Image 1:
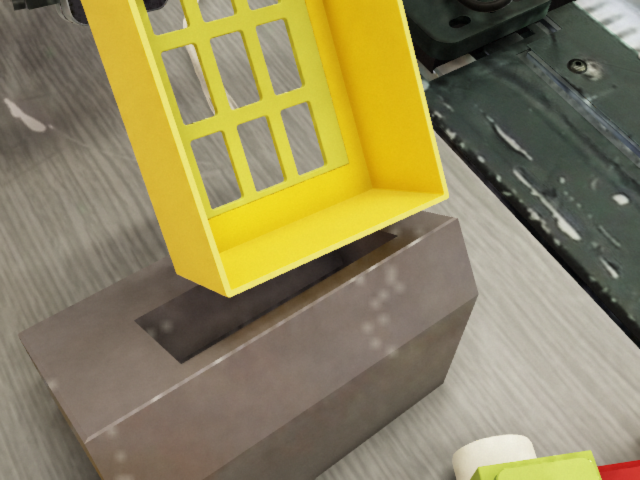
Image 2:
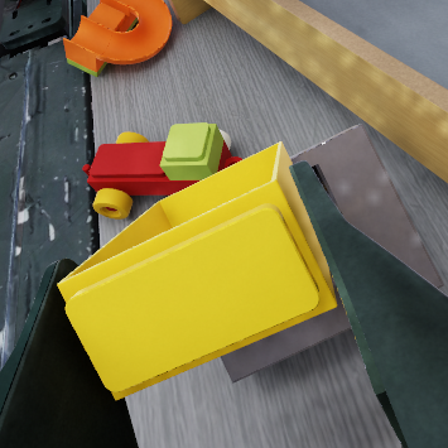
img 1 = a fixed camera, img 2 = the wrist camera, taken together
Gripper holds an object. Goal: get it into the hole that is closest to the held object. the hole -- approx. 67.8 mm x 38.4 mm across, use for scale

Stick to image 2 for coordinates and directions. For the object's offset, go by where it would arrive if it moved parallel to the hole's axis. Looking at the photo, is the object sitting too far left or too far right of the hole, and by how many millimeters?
Too far left, 16.6 mm
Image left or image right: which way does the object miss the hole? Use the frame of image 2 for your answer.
Image left
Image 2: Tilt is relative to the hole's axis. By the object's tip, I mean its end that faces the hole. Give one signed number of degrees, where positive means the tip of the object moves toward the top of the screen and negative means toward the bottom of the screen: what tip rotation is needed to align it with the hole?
-6
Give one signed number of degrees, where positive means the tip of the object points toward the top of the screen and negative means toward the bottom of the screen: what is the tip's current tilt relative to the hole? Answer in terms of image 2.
6
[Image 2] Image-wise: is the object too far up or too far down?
Too far up
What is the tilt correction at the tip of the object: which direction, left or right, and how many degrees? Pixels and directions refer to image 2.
Left, 3°
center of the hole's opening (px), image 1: (264, 278)
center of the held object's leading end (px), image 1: (312, 237)
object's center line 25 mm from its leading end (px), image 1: (284, 141)
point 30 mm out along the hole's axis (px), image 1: (225, 179)
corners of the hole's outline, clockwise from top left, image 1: (132, 321), (325, 215), (399, 235), (181, 364)
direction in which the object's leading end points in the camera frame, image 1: [0.27, 0.93, 0.26]
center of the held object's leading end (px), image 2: (234, 206)
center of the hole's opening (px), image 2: (271, 232)
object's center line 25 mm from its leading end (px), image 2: (227, 220)
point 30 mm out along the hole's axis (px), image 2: (272, 244)
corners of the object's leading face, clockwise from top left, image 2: (156, 202), (281, 140), (316, 210), (190, 268)
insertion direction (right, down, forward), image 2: [0.07, 0.01, 1.00]
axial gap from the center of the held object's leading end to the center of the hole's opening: 12.0 mm
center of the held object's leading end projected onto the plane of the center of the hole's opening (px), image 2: (236, 203)
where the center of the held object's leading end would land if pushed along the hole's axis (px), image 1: (327, 278)
